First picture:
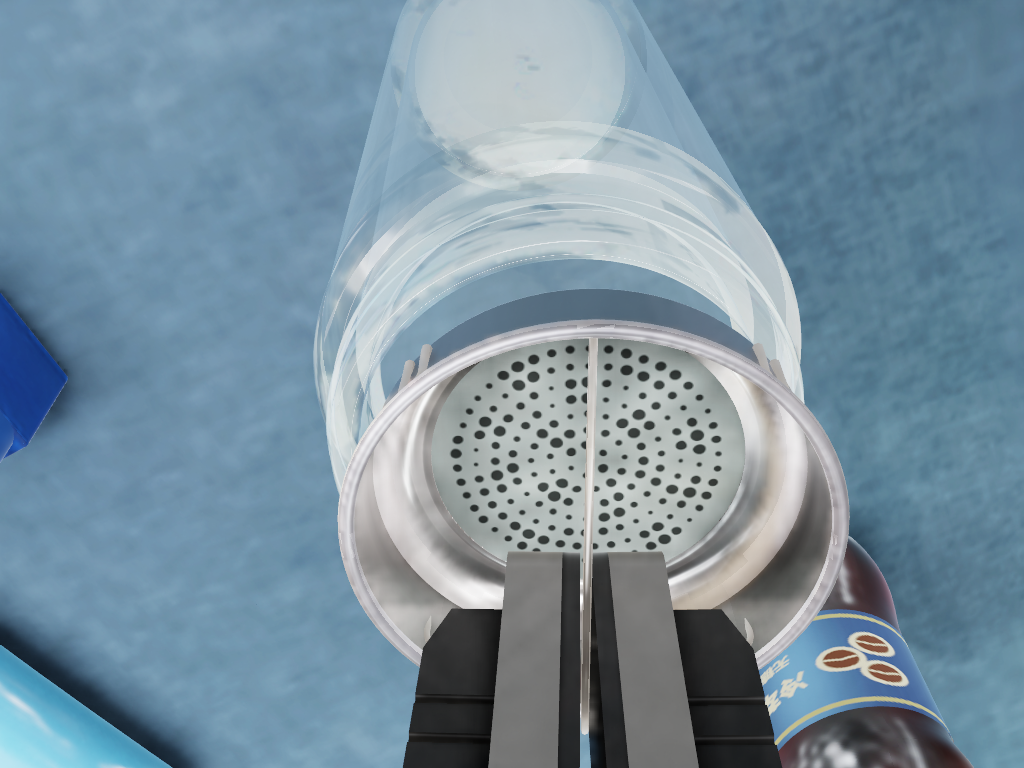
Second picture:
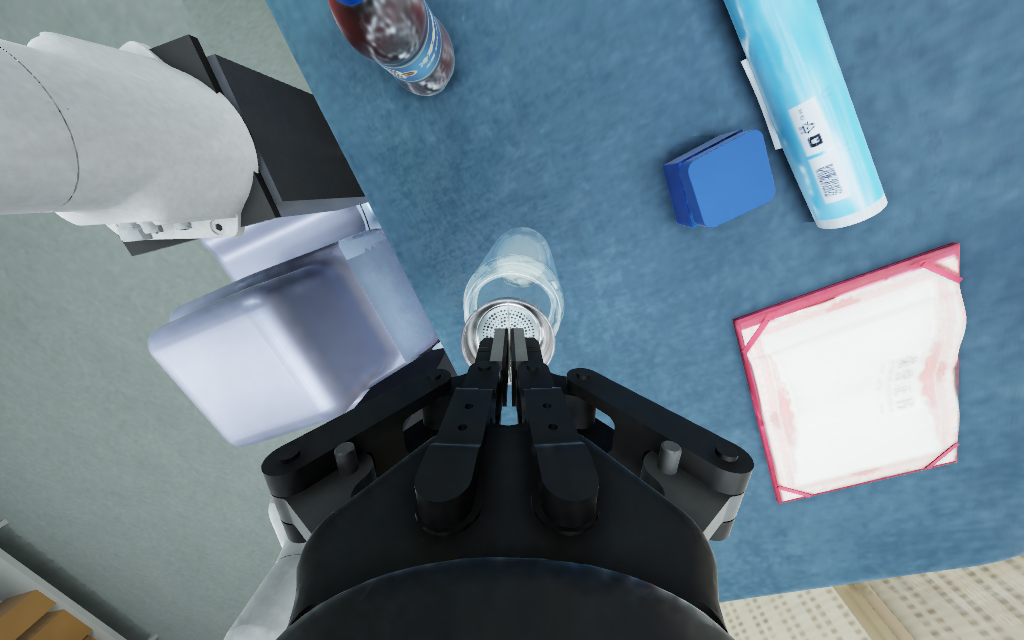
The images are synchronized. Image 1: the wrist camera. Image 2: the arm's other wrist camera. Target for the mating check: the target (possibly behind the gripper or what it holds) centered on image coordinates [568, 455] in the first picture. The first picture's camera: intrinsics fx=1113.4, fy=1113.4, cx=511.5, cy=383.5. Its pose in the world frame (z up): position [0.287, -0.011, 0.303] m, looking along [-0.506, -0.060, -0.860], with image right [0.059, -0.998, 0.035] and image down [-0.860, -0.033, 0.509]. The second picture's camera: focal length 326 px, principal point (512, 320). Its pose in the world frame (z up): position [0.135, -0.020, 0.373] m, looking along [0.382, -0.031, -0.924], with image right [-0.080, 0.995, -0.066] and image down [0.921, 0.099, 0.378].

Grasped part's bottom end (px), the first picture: (586, 459)
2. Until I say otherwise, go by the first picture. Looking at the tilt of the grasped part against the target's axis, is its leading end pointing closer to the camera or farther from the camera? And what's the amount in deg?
Closer, 1°
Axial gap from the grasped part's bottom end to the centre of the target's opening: 10 mm
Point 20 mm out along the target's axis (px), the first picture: (583, 559)
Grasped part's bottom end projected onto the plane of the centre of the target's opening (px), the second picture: (509, 327)
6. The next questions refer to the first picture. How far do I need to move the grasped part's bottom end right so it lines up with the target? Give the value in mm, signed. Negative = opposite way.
-2
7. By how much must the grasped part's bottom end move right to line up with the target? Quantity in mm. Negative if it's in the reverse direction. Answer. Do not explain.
-2
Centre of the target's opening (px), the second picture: (511, 318)
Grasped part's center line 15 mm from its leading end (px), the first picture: (590, 546)
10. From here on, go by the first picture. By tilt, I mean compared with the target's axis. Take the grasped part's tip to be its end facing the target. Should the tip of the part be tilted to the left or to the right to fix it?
The tip should be tilted to the left.
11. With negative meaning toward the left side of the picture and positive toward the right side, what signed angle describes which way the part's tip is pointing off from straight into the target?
+4°
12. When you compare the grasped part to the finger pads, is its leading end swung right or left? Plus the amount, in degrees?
0°
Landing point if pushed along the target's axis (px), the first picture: (578, 413)
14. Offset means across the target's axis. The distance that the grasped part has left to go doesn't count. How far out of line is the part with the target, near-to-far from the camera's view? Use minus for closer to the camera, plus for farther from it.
-6 mm
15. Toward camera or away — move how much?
6 mm away from the camera.
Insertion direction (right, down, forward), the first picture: [-0.04, -0.51, 0.86]
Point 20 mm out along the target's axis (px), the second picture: (509, 331)
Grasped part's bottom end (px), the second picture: (508, 333)
